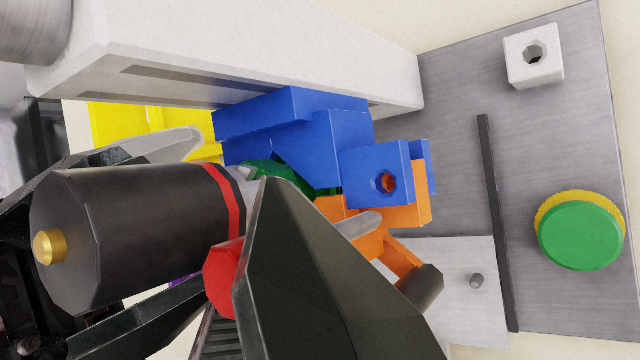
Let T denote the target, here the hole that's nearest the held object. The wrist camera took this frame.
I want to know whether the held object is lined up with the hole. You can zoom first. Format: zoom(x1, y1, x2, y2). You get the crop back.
zoom(300, 130, 450, 280)
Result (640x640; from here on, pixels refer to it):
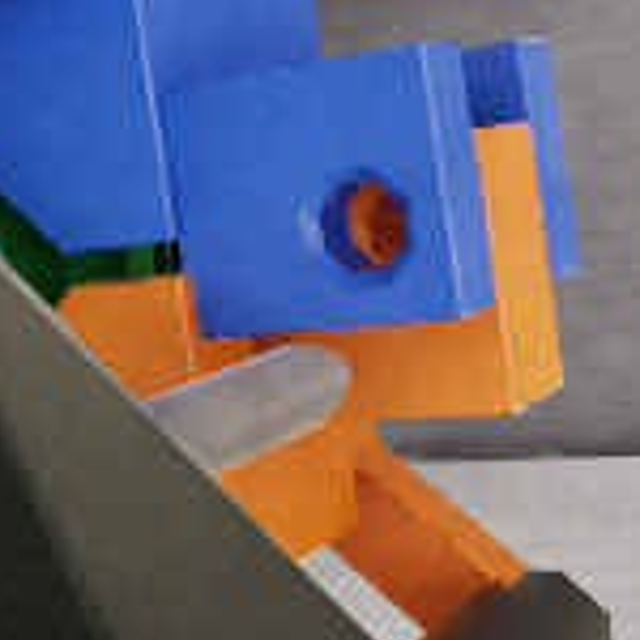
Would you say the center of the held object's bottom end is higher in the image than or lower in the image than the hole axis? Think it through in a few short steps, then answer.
Leading end at [335, 370], hole at [356, 228]
Gap along the axis ≈ 7.5 mm
Pushed straight in, it lands at [375, 353]
Its miss has a component of 124.0 px down in the image
Scale that way ≈ 12.38 px/mm
Offset = 124.0 / 12.38 = 10.0 mm
=> lower
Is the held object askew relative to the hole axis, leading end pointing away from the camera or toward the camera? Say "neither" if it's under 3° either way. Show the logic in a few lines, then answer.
If it were straight, the held object would be seen about 27° from end-on
It's seen about 32° from end-on
Its rear end leans 32 - 27 = 5° away from the camera, so its leading end points toward the camera
=> toward
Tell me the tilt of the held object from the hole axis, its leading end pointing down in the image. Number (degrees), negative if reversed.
-1
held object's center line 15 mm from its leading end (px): [231, 416]
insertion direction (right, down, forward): [0.56, -0.10, 0.82]
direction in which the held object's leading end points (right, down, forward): [0.61, -0.14, 0.78]
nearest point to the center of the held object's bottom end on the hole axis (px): [315, 239]
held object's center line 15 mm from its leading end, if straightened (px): [243, 409]
